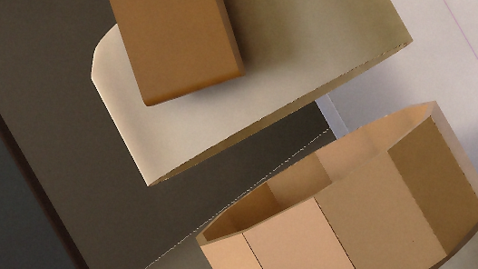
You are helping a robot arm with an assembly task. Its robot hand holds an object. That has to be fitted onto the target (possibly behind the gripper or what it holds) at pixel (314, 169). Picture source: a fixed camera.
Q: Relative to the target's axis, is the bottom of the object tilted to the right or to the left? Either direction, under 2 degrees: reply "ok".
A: ok
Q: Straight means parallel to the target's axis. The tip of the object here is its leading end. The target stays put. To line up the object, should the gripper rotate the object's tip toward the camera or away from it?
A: Rotate the tip 4° away from the camera.
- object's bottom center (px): (282,114)
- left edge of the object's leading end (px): (151,185)
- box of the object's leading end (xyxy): [147, 41, 413, 186]
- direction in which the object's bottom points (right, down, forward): [0.48, 0.87, -0.08]
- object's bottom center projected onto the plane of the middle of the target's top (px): (314,169)
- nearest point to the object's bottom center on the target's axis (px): (282,114)
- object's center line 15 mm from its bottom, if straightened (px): (239,39)
